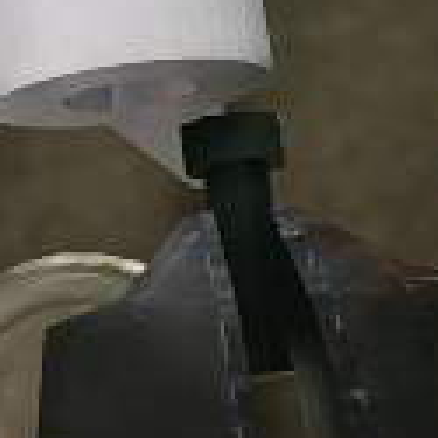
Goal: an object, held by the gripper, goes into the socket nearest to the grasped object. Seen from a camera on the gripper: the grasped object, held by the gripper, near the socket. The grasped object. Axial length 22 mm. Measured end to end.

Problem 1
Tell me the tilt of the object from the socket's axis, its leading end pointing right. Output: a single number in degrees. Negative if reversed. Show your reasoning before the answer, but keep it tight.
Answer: Leading end at (230, 123)
20 mm back along its center line: (259, 357)
If it were straight, that would be at (265, 357)
The difference has a component of 6.4 px left
At about 12.06 px/mm, that's 6.4 / 12.06 = 0.5 mm
Its tail end leans asin(0.5 / 20) = 1° that way, so its leading end points right
Final answer: 1
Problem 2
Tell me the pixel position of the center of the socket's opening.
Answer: (129, 95)
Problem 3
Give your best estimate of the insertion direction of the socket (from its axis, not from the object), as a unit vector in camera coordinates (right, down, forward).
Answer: [-0.12, -0.97, 0.23]
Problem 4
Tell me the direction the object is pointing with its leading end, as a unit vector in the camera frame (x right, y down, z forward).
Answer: [-0.10, -0.96, 0.26]
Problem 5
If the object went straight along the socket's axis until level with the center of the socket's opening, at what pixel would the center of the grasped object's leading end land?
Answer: (225, 86)
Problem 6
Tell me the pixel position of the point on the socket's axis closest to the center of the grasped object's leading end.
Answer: (134, 132)
